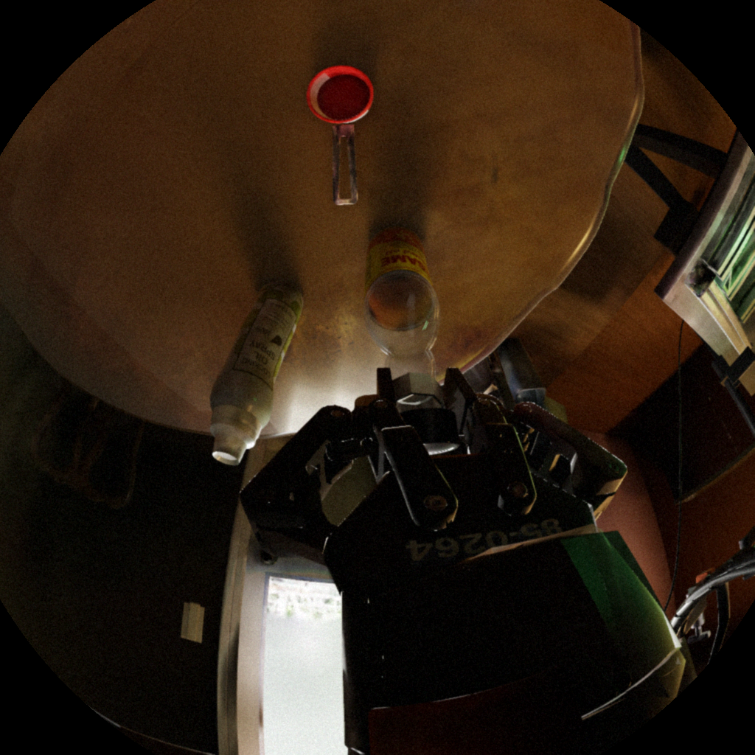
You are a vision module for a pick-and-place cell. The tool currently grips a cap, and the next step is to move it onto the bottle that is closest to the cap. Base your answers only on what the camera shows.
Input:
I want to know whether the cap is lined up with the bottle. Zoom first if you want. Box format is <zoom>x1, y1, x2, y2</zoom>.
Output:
<zoom>330, 340, 470, 480</zoom>
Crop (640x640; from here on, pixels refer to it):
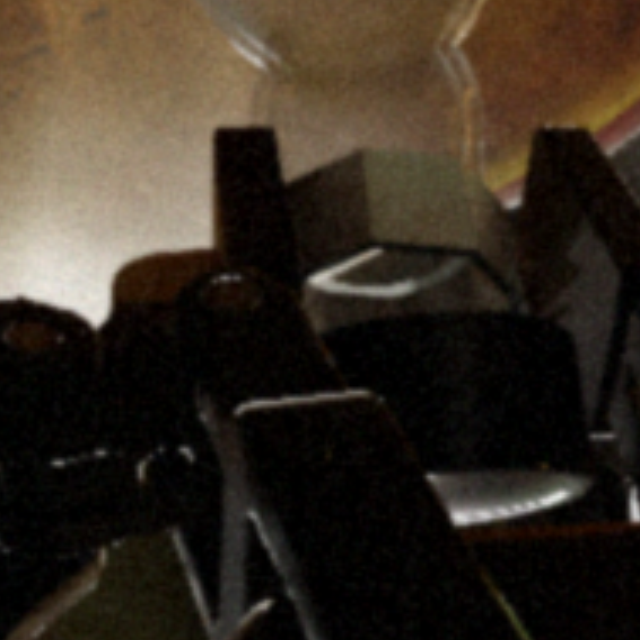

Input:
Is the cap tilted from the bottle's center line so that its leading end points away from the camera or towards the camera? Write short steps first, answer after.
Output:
If it were straight, the cap would be seen about 56° from end-on
It's seen about 74° from end-on
Its back end leans 74 - 56 = 18° away from the camera, so its leading end points towards the camera
So: towards
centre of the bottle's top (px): (393, 320)
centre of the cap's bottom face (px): (421, 356)
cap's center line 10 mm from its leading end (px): (429, 442)
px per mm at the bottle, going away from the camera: 5.0
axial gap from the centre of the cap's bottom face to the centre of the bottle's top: 5.4 mm
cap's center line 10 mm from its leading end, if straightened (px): (429, 431)
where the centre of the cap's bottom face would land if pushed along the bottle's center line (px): (416, 317)
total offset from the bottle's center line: 2.7 mm
